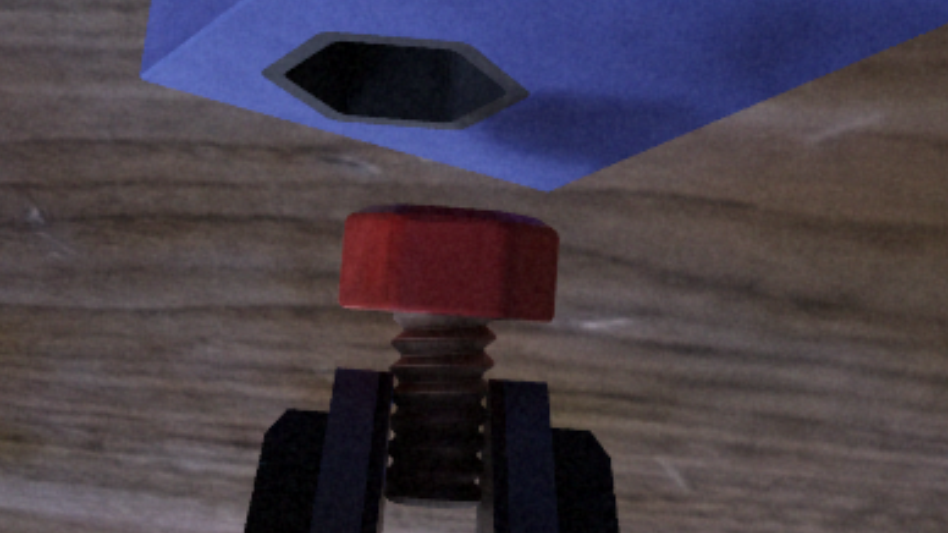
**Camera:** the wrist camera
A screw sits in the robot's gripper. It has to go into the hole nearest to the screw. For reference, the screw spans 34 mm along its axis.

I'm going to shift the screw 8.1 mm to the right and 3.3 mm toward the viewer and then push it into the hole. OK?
Not yet. That move goes the wrong way. Swing the screw's rear end 14 degrees toward the viewer, pivoting on its leading end. Move the screw 8.1 mm to the left and 3.3 mm toward the viewer. Then guide it straight in.
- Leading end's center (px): [453, 211]
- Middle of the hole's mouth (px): [395, 83]
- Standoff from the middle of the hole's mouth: 14.1 mm
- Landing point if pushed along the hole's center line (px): [462, 99]
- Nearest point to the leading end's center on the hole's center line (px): [384, 197]
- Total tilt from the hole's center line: 15 degrees
